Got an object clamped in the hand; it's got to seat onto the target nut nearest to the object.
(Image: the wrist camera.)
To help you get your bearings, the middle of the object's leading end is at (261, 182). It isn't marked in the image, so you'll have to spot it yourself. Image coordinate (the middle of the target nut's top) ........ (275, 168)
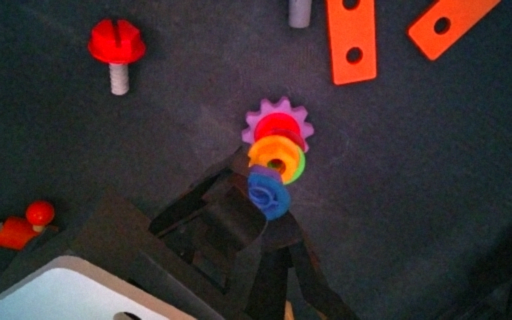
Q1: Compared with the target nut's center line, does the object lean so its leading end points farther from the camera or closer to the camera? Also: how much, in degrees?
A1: closer, 9.0 degrees
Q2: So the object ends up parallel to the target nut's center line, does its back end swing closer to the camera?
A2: yes
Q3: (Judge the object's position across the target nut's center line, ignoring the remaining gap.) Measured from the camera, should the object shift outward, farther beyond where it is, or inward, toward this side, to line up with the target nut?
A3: Outward
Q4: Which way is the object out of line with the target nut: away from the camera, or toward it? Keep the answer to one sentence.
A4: It is out of line toward the camera.
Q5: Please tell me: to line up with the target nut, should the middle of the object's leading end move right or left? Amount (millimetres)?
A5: right, 9.8 mm
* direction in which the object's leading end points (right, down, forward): [0.18, -0.62, 0.76]
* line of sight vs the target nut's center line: 29.7 degrees
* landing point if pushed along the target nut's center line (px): (257, 158)
